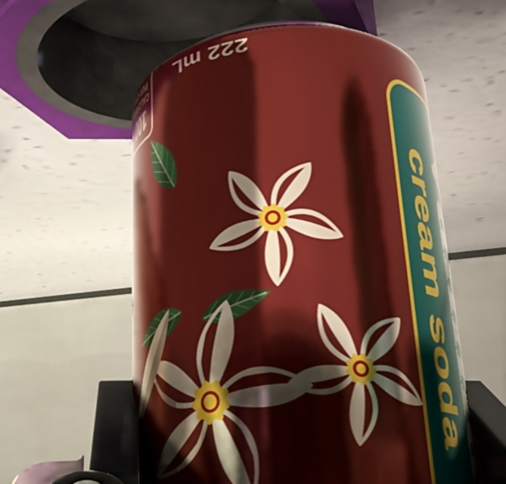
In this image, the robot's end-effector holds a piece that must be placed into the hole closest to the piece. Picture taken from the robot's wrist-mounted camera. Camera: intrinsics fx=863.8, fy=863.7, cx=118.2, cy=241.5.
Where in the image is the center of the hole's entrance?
(172, 61)
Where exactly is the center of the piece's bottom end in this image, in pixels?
(272, 85)
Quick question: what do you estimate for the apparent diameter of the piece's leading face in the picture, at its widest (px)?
243 px
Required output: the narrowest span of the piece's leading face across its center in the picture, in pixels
122 px
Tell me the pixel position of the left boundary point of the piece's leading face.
(154, 93)
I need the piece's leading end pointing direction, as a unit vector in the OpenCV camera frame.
[0.00, -0.94, 0.35]
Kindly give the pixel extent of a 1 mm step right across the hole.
4.6
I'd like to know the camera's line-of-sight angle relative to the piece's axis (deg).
60°
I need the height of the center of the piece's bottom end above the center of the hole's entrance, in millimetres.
11.9 mm
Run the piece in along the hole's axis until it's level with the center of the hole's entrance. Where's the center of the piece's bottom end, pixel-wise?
(268, 33)
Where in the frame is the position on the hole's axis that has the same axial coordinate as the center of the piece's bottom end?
(174, 110)
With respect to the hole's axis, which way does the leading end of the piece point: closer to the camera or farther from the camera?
Farther
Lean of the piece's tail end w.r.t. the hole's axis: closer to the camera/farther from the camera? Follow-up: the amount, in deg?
Closer, 2°
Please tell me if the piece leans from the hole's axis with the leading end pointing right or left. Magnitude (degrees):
Right, 1°
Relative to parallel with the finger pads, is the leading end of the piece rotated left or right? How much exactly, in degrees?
0°
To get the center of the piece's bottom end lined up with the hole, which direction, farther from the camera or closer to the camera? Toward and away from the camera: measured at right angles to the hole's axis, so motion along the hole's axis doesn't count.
Farther
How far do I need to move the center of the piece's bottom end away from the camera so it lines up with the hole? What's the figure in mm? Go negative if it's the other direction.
+7.8
